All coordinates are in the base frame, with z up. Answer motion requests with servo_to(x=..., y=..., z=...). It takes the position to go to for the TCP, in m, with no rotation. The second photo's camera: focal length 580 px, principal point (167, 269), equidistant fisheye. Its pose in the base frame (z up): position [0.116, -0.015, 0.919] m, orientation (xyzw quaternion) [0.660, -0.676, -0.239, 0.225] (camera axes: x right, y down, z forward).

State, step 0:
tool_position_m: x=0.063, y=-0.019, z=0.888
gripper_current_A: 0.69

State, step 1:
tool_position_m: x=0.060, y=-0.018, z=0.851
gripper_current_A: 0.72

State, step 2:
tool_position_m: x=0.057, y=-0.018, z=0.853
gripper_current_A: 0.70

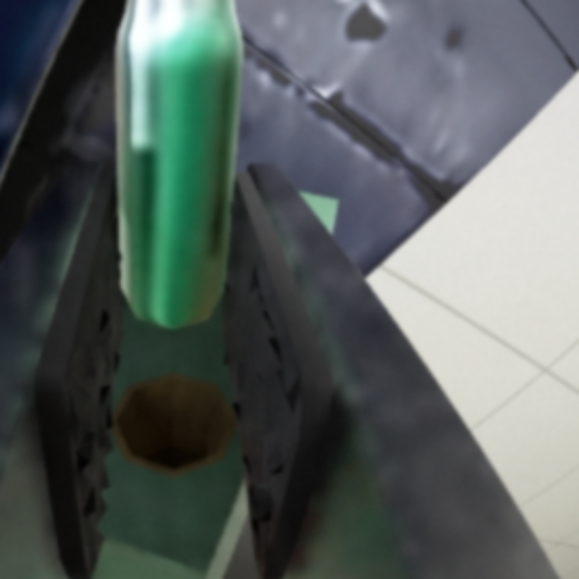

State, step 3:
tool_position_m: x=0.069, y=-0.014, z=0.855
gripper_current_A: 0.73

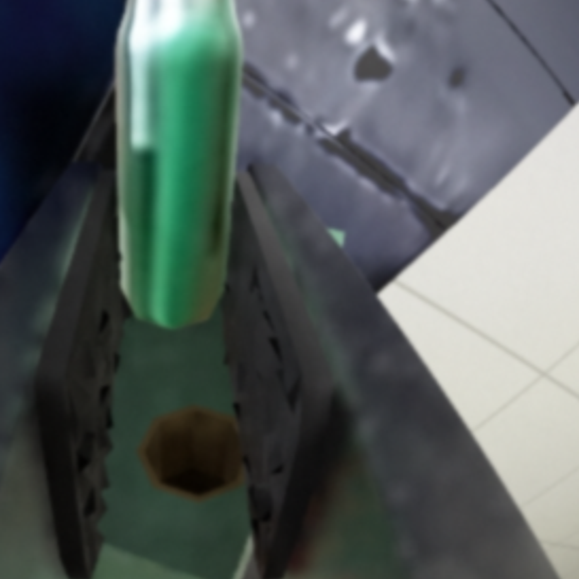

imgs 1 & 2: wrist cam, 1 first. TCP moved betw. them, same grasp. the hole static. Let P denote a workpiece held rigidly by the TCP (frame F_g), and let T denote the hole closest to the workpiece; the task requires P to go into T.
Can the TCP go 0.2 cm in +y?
servo_to(x=0.069, y=-0.012, z=0.855)
